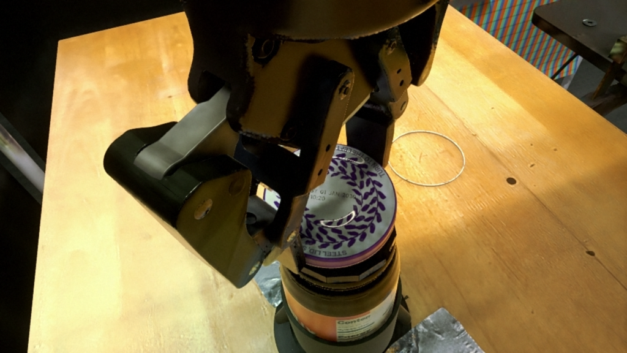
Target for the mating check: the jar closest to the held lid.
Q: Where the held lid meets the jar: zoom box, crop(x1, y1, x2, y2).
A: crop(230, 90, 440, 300)
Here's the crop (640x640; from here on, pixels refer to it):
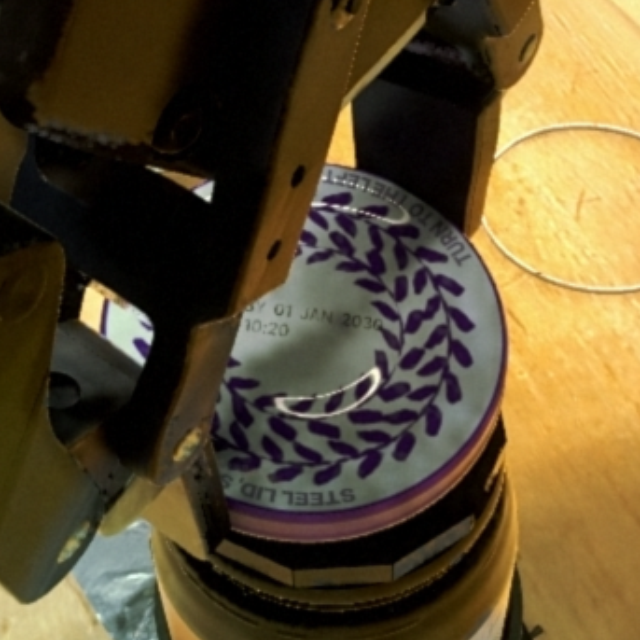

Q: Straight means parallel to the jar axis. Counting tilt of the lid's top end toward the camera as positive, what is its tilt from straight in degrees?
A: 9.2°

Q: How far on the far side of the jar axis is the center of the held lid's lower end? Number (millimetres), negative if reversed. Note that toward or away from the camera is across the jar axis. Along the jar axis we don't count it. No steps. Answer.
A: 3

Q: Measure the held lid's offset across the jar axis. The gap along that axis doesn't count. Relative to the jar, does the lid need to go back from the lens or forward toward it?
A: Forward toward the lens, 3 mm.
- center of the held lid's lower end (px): (302, 346)
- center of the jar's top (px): (328, 411)
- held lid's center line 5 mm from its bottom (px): (303, 331)
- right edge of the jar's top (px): (504, 405)
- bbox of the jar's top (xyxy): [157, 279, 505, 570]
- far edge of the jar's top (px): (322, 278)
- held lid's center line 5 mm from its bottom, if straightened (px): (301, 327)
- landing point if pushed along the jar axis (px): (304, 399)
